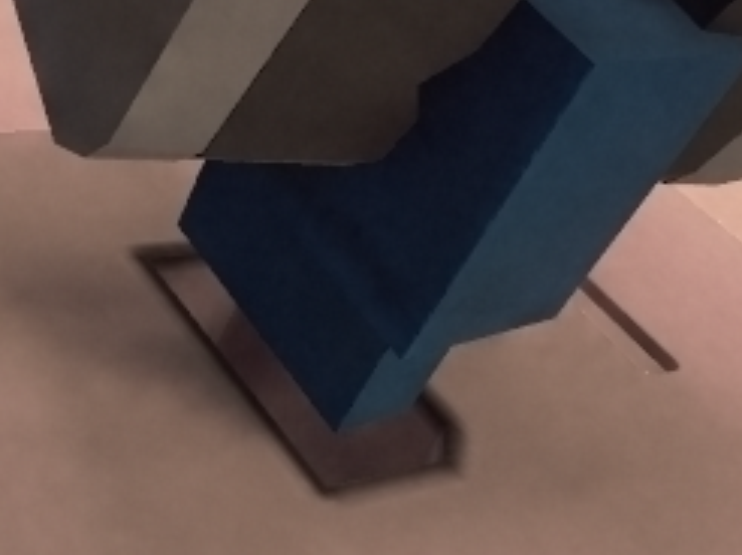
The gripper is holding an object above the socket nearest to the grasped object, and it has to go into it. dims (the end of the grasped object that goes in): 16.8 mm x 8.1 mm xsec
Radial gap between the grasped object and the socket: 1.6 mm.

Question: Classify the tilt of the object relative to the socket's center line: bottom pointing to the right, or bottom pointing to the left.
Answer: left
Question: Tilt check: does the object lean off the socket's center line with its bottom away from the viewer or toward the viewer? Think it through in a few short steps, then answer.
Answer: If it were straight, the object would be seen about 57° from end-on
It's seen about 52° from end-on
Its back end leans 57 - 52 = 5° toward the viewer, so its bottom points away from the viewer
So: away
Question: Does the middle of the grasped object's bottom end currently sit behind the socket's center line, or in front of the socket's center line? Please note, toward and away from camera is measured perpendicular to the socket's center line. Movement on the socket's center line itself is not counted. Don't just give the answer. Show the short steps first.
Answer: Bottom at [302, 312], socket at [306, 352]
Gap along the axis ≈ 3.6 mm
Pushed straight in, it lands at [280, 358]
Its miss has a component of 17.3 px toward the viewer
Scale that way ≈ 9.46 px/mm
Offset = 17.3 / 9.46 = 1.8 mm
So: in front
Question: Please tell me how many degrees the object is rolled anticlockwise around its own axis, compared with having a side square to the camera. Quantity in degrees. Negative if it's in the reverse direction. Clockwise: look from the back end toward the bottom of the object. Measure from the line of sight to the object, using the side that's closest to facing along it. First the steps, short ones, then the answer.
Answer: Across its bottom, its midline runs from [226, 215] to [385, 418]
Square to the camera, that would run from [178, 241] to [427, 383]
So it's rolled about 34° clockwise
So: -34
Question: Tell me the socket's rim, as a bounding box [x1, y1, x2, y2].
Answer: [155, 250, 443, 481]
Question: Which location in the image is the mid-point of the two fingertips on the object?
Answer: [365, 87]
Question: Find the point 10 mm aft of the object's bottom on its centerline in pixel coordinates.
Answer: [376, 182]
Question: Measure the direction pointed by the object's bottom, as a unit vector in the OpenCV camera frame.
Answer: [-0.35, 0.67, 0.66]
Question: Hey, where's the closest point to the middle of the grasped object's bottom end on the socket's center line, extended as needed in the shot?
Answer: [329, 306]
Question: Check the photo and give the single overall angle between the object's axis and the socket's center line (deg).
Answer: 6
